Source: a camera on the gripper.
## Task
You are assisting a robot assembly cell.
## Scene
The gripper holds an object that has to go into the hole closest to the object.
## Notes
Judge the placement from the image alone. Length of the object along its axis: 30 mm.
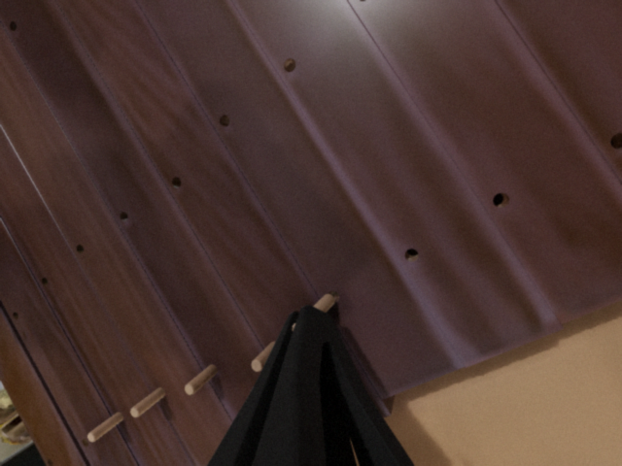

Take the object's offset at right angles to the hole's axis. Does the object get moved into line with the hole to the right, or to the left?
right

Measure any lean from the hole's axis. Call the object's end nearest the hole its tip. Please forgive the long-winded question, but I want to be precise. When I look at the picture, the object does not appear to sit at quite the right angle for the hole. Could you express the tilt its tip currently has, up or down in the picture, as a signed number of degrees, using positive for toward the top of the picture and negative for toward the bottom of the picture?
+6°

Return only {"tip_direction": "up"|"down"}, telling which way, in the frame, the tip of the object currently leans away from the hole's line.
{"tip_direction": "up"}

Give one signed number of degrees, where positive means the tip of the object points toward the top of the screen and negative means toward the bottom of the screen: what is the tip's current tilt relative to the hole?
6

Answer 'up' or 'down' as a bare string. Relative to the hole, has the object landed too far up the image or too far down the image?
down

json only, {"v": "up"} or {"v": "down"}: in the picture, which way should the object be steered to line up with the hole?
{"v": "up"}

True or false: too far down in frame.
True

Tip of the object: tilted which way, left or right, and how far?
7° to the right

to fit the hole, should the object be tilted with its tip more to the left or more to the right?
left
